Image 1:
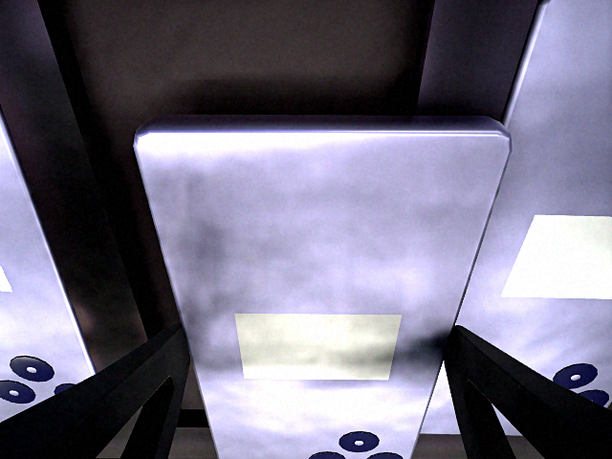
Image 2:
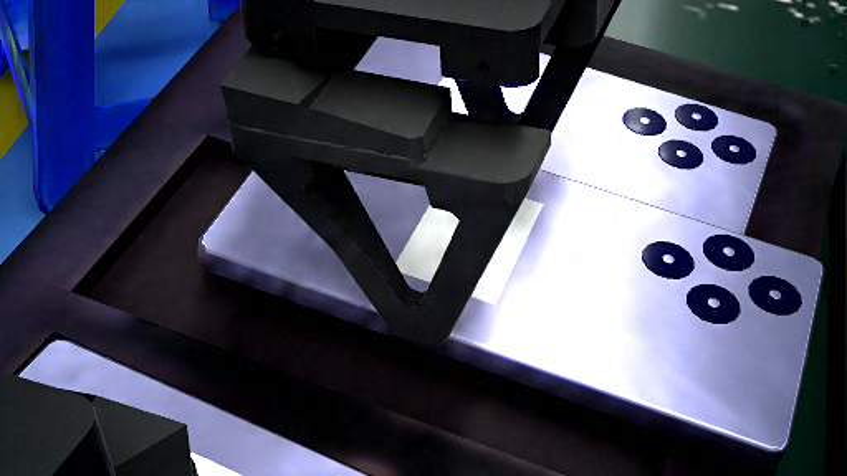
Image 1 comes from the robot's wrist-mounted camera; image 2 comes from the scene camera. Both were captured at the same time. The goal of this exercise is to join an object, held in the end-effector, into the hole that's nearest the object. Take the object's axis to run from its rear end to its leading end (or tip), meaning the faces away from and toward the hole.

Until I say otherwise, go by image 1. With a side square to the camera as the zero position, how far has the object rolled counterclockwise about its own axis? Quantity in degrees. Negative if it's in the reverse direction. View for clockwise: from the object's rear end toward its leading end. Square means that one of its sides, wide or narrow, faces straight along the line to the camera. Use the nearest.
-1

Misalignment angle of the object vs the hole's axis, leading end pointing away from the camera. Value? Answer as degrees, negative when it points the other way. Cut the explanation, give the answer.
-1

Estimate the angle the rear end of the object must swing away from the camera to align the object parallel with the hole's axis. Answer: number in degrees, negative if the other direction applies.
-1

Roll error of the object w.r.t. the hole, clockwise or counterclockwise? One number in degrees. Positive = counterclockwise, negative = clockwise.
1

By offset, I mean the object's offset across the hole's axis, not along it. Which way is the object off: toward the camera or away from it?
Away from the camera, 25.1 mm.

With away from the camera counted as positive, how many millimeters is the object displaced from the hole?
25.1 mm

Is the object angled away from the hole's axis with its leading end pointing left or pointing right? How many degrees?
0°
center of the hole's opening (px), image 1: [257, 284]
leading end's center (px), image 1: [316, 355]
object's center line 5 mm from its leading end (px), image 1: [316, 368]
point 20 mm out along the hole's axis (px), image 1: [249, 338]
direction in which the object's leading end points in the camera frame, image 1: [0.01, -0.59, 0.81]
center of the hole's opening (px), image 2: [402, 298]
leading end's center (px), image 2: [515, 274]
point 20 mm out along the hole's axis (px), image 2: [409, 245]
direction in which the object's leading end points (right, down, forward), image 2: [-0.11, 0.72, 0.68]
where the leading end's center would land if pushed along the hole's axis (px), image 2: [512, 287]
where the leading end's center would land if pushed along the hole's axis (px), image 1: [315, 342]

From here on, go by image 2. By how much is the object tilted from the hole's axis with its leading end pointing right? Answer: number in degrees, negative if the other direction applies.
-1

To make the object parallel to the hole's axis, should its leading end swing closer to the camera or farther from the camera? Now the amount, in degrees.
0°

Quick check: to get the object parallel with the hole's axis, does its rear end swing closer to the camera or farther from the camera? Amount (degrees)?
0°
